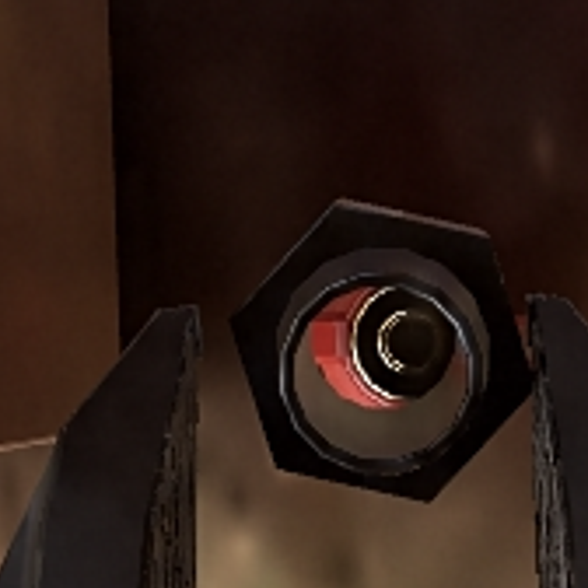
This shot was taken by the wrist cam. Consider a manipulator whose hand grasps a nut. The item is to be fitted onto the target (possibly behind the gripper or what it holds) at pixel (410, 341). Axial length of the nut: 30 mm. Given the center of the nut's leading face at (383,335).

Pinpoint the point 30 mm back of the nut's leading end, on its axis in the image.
(380,374)

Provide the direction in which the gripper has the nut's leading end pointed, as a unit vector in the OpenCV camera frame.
[0.04, -0.03, 1.00]

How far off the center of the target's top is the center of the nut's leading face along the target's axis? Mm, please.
Unclear when looking along the axis: roughly 0 to 17 mm. A side view would settle it.

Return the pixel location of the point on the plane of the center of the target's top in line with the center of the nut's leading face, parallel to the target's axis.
(383,335)

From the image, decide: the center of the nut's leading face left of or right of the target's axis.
Left

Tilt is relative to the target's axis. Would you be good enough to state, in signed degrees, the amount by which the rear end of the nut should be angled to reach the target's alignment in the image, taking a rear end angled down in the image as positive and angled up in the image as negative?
-5°

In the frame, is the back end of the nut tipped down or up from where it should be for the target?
down
